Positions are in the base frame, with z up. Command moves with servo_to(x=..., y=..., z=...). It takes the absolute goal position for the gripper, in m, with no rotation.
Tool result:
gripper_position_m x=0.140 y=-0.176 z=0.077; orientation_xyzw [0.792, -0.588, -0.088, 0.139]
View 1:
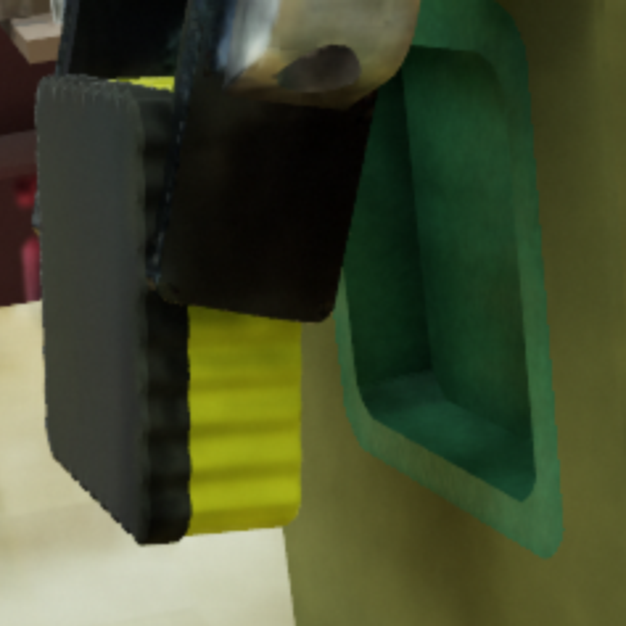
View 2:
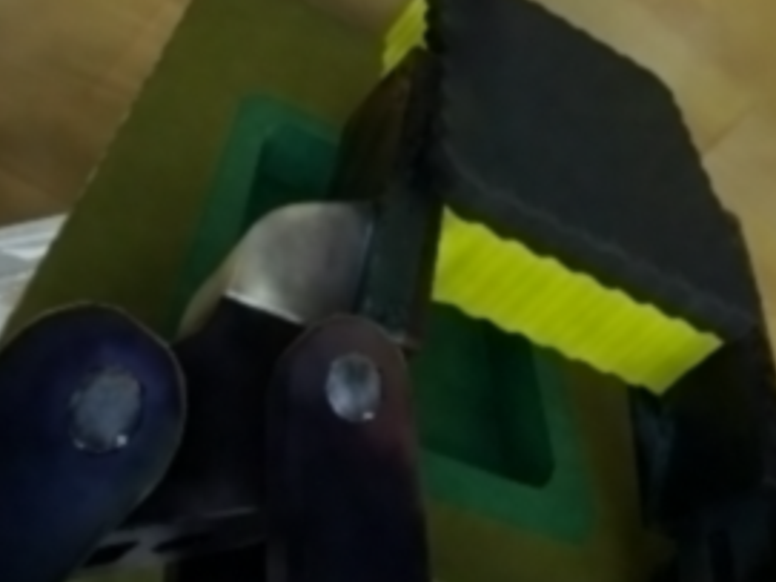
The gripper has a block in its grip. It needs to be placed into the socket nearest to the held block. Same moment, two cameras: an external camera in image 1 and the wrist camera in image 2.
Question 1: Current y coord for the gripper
-0.176 m

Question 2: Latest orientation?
[0.792, -0.588, -0.088, 0.139]
